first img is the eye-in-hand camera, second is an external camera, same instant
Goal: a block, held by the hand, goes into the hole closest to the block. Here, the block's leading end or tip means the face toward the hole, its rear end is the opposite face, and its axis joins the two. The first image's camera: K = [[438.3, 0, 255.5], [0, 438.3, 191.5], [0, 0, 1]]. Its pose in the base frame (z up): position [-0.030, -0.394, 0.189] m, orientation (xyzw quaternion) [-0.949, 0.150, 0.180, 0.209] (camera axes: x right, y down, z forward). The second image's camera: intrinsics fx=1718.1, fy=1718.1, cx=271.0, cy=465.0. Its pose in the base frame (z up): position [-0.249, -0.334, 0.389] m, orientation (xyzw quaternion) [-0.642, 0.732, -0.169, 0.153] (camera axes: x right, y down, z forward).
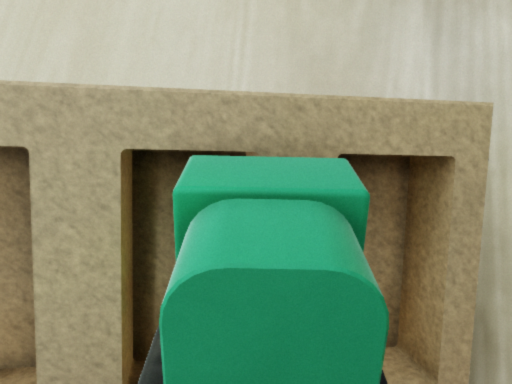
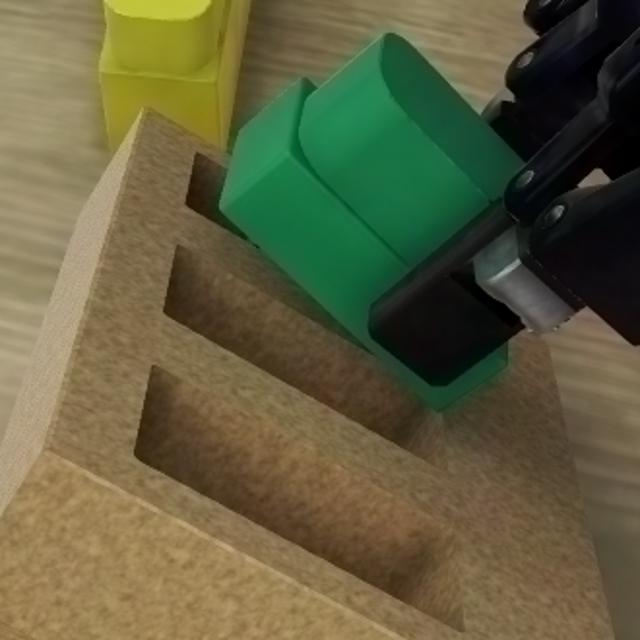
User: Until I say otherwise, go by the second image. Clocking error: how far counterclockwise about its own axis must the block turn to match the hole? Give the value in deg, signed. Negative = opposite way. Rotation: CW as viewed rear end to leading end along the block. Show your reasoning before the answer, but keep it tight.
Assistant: Across its leading end, its midline runs from (227, 167) to (441, 370)
Matched to the hole, that would run from (228, 165) to (441, 372)
So it's rolled about 2° counterclockwise
Answer: -2
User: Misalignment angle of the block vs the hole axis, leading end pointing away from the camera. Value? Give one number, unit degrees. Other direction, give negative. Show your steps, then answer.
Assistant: If it were straight, the block would be seen about 70° from end-on
It's seen about 65° from end-on
Its rear end leans 70 - 65 = 5° towards the camera, so its leading end points away from the camera
Answer: +5
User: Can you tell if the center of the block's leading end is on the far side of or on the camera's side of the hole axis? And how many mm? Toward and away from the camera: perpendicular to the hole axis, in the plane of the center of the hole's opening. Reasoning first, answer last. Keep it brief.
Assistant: The second image: leading end at (338, 272), hole at (310, 356)
The first image: leading end at (264, 292), hole at (190, 281)
Let g be the gap along the axis, d the offset away from the second image's camera, and s the offset to the right in the second image
s ≈ -5.0 mm
In the second image it looks 17.0 mm out along the axis: 0.92 g + 0.4 d = 17.0
In the first image it looks 16.0 mm across the axis (right is positive): 0.95 d - 0.3 s = 16.0
Solving: g = 11.8 mm, d = 15.3 mm
Answer: far side, 15.3 mm
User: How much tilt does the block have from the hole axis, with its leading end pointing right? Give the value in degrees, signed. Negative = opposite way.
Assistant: -16
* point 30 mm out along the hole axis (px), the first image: (193, 336)
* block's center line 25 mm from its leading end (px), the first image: (265, 378)
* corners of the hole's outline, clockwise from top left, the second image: (176, 242), (440, 393), (448, 474), (162, 313)
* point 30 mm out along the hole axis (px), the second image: (395, 236)
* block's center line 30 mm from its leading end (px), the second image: (452, 186)
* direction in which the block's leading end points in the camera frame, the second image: [-0.71, 0.49, 0.51]
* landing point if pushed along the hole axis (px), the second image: (306, 317)
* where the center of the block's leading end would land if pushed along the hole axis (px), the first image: (255, 275)
